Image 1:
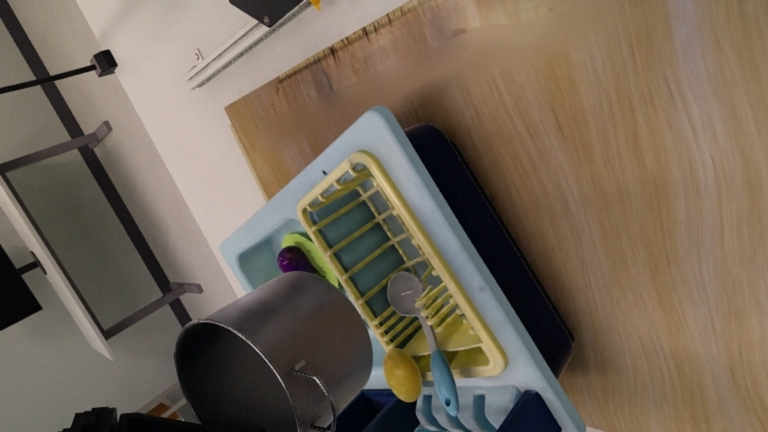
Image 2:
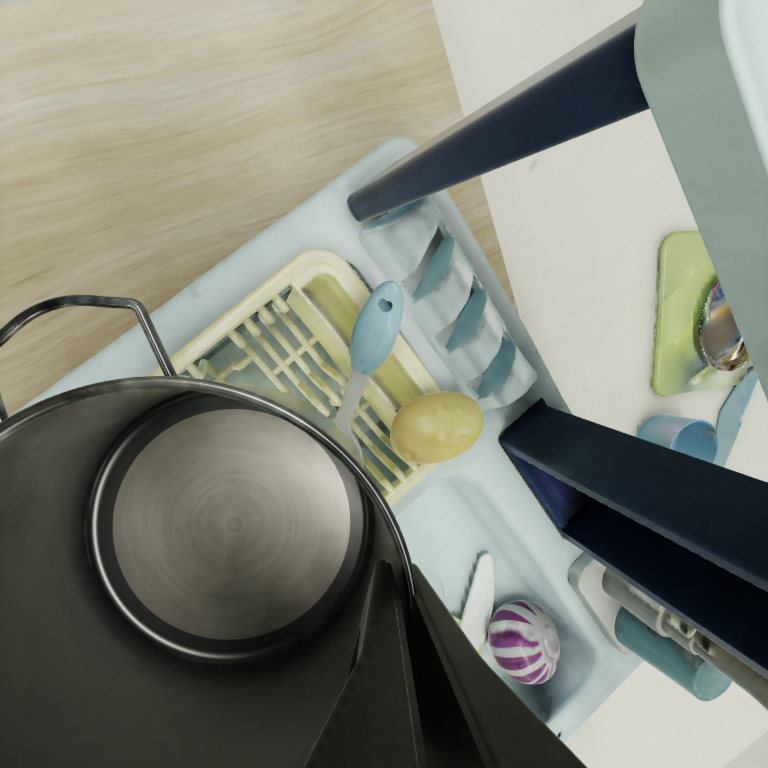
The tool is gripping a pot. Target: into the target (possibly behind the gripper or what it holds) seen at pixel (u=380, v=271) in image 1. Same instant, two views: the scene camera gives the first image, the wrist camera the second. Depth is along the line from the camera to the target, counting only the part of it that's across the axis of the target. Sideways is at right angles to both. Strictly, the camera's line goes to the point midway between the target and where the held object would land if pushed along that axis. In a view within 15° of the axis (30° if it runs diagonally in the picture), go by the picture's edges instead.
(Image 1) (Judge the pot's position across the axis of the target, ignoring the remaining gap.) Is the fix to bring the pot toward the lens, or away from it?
Away from the lens, 17.1 mm.

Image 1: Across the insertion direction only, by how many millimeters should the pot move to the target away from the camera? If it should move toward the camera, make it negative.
+17.1 mm

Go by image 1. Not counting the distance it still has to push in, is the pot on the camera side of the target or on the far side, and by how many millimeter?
On the camera side, 17.1 mm.

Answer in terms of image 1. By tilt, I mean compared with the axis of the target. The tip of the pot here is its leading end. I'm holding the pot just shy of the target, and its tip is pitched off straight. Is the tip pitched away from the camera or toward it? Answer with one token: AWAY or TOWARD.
AWAY

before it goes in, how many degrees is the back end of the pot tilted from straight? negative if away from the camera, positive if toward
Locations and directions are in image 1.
+16°
